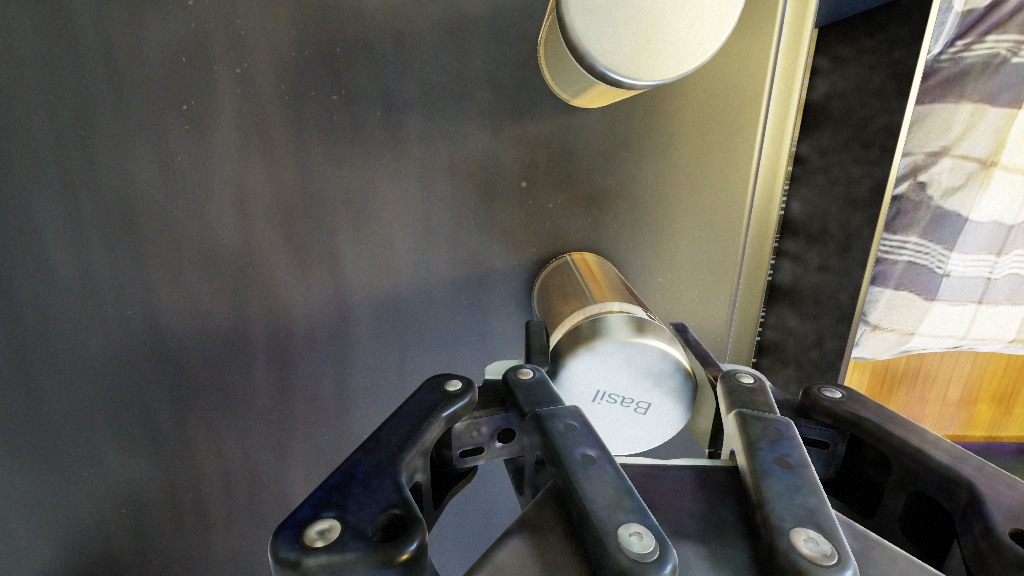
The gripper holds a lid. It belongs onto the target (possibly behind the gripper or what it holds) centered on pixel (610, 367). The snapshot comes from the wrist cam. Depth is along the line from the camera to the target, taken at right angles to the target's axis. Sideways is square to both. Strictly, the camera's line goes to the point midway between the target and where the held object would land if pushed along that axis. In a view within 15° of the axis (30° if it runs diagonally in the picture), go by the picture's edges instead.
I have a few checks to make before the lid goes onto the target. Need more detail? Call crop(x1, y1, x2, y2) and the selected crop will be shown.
crop(540, 250, 750, 460)
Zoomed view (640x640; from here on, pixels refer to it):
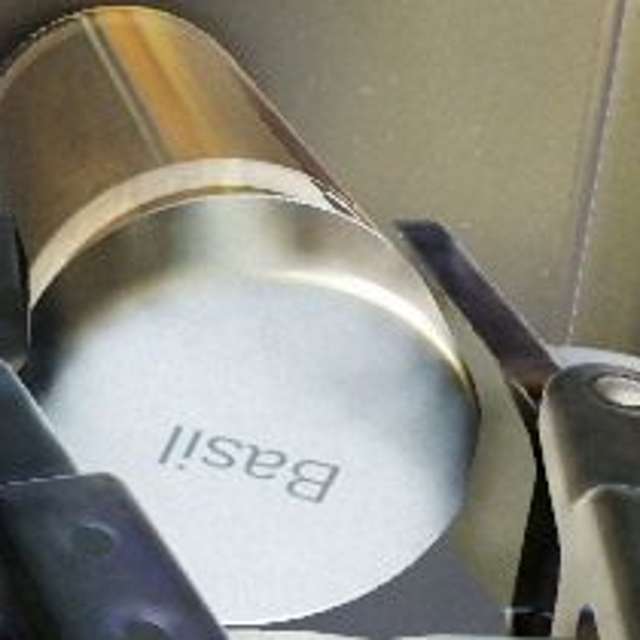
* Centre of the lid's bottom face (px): [225, 374]
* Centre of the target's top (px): [214, 358]
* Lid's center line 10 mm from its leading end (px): [241, 437]
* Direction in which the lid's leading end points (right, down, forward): [0.03, -0.46, 0.89]
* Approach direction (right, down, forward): [-0.01, -0.30, 0.95]
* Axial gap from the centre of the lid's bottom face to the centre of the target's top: 4.2 mm
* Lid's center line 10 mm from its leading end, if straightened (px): [247, 422]
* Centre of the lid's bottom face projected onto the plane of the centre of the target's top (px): [216, 355]
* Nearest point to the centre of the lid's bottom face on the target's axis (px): [222, 377]

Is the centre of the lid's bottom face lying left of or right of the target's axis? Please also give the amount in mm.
Right, 0.3 mm

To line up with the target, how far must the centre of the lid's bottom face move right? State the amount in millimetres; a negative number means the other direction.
-0.3

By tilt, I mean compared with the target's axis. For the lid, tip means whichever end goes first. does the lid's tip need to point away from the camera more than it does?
yes

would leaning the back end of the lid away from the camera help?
no

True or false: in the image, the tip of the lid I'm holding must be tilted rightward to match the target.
False
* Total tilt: 10°
